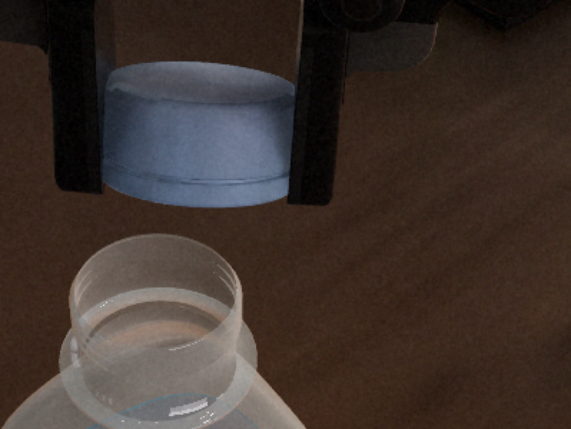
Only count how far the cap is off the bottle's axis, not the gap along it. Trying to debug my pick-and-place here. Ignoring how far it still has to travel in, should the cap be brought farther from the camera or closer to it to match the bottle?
Closer
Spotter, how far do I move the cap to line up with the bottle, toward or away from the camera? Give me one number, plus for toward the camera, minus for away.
+11.5 mm
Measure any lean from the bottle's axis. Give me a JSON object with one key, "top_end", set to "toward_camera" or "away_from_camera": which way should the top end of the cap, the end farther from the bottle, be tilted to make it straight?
{"top_end": "toward_camera"}
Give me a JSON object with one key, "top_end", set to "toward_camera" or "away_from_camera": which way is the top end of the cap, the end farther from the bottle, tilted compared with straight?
{"top_end": "away_from_camera"}
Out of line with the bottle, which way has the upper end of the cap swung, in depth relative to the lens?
Away from the lens
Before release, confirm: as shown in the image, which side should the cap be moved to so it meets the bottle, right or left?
Left
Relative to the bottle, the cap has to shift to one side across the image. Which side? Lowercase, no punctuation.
left
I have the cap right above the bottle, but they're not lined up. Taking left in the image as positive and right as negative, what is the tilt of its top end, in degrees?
-3°
